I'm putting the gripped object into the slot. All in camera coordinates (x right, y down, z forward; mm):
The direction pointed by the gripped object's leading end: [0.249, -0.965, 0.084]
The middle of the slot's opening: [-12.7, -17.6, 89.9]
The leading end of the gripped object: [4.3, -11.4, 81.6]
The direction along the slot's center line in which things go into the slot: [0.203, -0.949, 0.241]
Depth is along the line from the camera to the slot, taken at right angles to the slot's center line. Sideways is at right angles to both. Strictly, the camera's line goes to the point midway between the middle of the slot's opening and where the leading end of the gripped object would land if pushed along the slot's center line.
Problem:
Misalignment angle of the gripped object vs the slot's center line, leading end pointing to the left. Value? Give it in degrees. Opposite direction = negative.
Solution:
-2

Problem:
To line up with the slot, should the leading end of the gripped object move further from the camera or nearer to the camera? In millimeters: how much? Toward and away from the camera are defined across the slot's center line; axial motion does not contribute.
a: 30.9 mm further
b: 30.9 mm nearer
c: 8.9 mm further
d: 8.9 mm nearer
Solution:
c

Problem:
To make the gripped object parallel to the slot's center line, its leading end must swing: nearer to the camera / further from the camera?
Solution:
Further

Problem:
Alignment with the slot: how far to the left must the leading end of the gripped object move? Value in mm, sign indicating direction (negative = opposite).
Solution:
17.2
